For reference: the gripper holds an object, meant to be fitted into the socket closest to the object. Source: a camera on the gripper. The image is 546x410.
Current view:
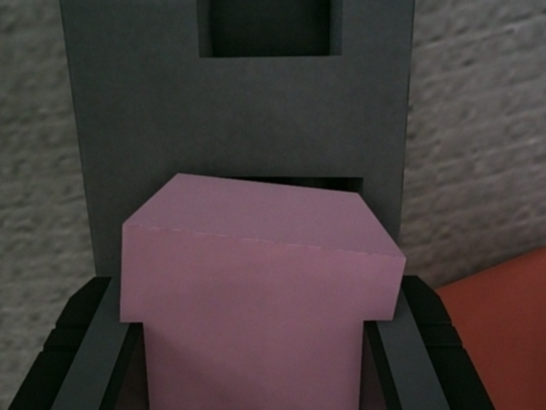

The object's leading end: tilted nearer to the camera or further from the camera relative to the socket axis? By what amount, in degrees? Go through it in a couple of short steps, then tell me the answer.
If it were straight, the object would be seen about 25° from end-on
It's seen about 23° from end-on
Its tail end leans 25 - 23 = 2° nearer to the camera, so its leading end points further from the camera
So: 2 deg further

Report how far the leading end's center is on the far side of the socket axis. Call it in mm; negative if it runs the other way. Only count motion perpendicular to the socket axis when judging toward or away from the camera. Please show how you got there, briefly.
Leading end at [260, 268], socket at [273, 263]
Gap along the axis ≈ 4.5 mm
Pushed straight in, it lands at [260, 260]
Its miss has a component of 2.9 px nearer to the camera
Scale that way ≈ 4.4 px/mm
Offset = 2.9 / 4.4 = 0.7 mm
So: -0.7

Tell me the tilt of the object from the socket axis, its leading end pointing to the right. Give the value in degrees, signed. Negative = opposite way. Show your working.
Leading end at [260, 268]
30 mm back along its center line: [257, 352]
If it were straight, that would be at [253, 358]
The difference has a component of 3.2 px to the right
At about 7.12 px/mm, that's 3.2 / 7.12 = 0.4 mm
Its tail end leans asin(0.4 / 30) = 1° that way, so its leading end points to the left
So: -1

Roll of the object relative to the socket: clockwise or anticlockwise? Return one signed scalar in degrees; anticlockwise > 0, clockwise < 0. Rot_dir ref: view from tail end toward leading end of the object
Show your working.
Across its leading end, its midline runs from [172, 260] to [346, 277]
Matched to the socket, that would run from [172, 270] to [347, 267]
So it's rolled about 7° clockwise
So: -7

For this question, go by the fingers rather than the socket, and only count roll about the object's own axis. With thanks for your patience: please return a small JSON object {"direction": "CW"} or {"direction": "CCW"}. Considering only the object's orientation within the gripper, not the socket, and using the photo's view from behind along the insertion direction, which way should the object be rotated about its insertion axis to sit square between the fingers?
{"direction": "CCW"}

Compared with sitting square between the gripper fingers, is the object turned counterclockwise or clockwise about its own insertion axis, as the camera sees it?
Clockwise
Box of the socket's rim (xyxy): [178, 174, 365, 342]
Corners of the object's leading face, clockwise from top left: [177, 172], [360, 192], [333, 355], [167, 339]
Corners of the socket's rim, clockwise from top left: [178, 177], [365, 174], [358, 340], [191, 342]
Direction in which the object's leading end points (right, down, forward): [-0.01, -0.26, 0.97]
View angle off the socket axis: 24 deg
